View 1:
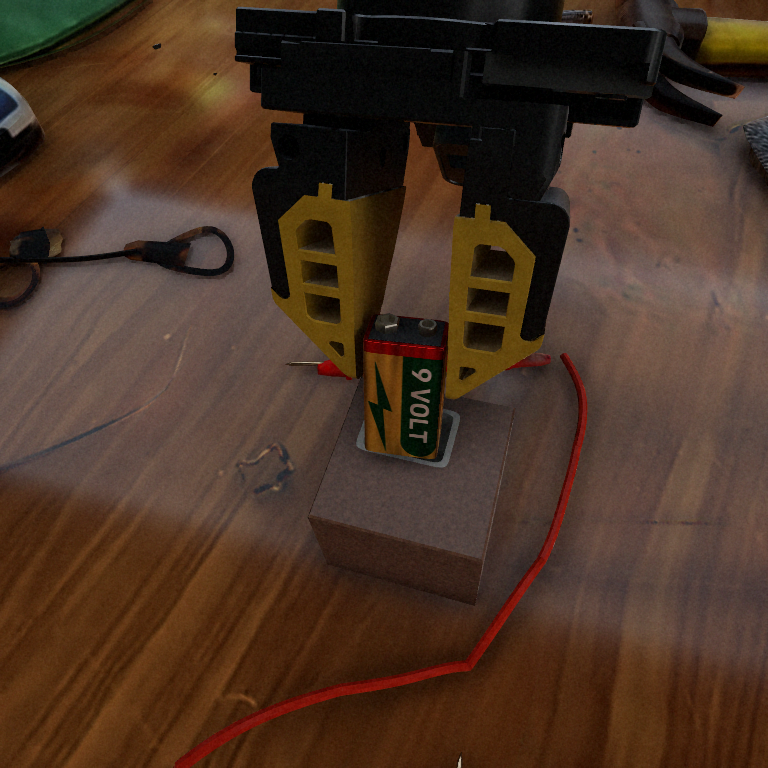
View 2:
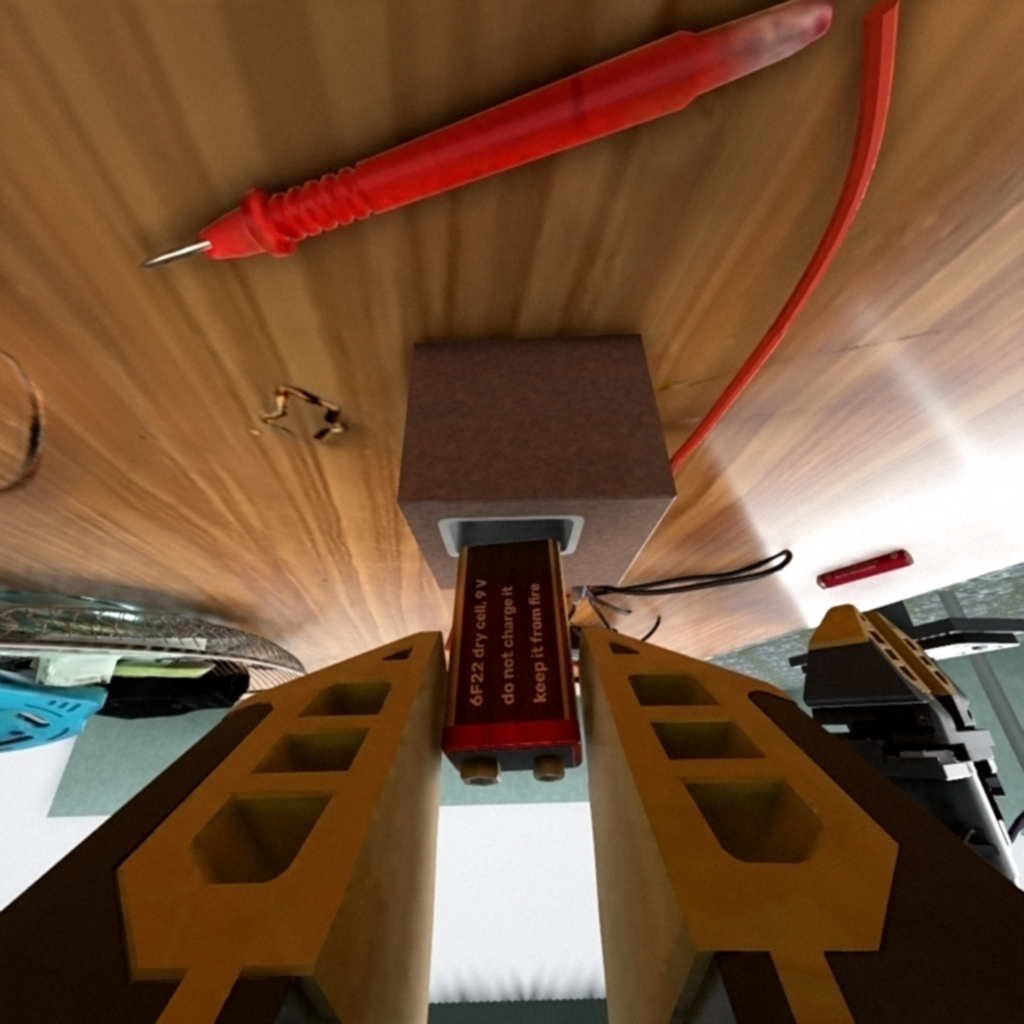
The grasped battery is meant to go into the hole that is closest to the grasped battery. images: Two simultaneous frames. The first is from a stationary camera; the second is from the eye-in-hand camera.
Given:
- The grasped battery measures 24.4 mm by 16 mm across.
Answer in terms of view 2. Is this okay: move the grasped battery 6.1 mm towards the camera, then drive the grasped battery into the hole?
No. Tilt the grasped battery's rear end 17° away from the camera, pivoting on its leading end. Turn it 7° clockwise, as seen from its rear end. Then make that move, and push it straight in.
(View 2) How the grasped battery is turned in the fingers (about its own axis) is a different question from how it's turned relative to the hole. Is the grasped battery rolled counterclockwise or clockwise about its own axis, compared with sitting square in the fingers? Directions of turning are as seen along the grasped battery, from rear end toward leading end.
counterclockwise
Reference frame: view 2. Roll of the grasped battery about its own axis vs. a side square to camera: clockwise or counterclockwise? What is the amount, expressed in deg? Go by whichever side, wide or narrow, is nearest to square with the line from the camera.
counterclockwise, 7°
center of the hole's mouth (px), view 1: [408, 430]
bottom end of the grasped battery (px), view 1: [403, 440]
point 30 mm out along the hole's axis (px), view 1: [405, 381]
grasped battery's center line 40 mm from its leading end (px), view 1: [406, 344]
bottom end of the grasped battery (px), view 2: [511, 560]
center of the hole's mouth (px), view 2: [511, 538]
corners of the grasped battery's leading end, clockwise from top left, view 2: [457, 544], [558, 534], [562, 574], [470, 582]
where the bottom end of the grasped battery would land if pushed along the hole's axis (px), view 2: [511, 548]
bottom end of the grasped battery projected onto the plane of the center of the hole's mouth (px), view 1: [403, 445]
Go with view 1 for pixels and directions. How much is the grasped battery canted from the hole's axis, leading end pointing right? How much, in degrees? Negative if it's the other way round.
-5
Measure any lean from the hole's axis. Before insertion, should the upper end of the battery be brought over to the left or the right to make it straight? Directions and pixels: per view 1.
left
